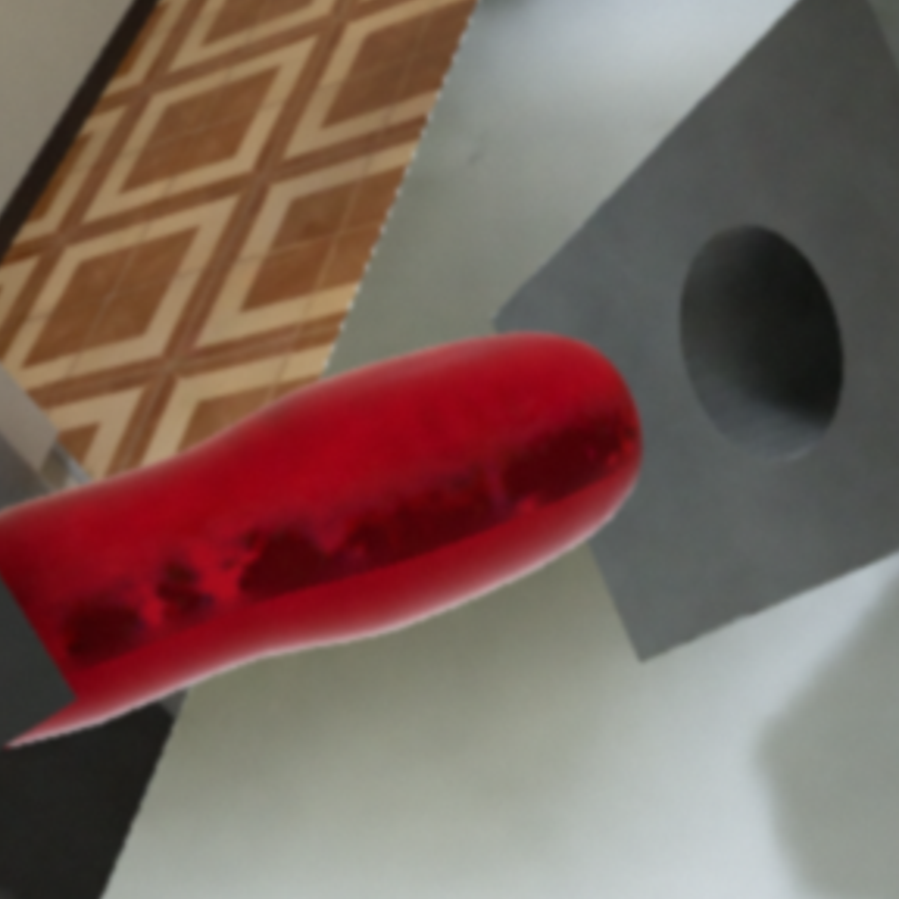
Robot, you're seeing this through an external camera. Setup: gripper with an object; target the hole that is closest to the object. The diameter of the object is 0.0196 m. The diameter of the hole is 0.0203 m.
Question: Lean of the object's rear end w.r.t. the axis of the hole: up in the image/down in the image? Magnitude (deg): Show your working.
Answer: Leading end at (609, 416)
30 mm back along its center line: (292, 529)
If it were straight, that would be at (293, 523)
The difference has a component of 6.0 px down in the image
At about 13.52 px/mm, that's 6.0 / 13.52 = 0.4 mm
Its rear end leans asin(0.4 / 30) = 1° that way, so its leading end points up in the image
So: down, 1°
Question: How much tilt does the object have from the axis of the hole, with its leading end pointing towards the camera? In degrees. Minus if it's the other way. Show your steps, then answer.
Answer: Leading end at (609, 416)
30 mm back along its center line: (292, 529)
If it were straight, that would be at (293, 523)
The difference has a component of 2.8 px away from the camera
At about 5.0 px/mm, that's 2.8 / 5.0 = 0.6 mm
Its rear end leans asin(0.6 / 30) = 1° that way, so its leading end points towards the camera
So: 1
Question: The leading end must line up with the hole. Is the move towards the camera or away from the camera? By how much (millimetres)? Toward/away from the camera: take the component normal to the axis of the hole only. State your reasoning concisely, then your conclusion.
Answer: Leading end at (609, 416), hole at (756, 346)
Gap along the axis ≈ 15.2 mm
Pushed straight in, it lands at (745, 369)
Its miss has a component of 16.8 px away from the camera
Scale that way ≈ 7.65 px/mm
Offset = 16.8 / 7.65 = 2.2 mm
So: towards, 2.2 mm
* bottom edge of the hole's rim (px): (789, 460)
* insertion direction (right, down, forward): [0.83, -0.36, 0.43]
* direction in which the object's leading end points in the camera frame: [0.83, -0.37, 0.41]
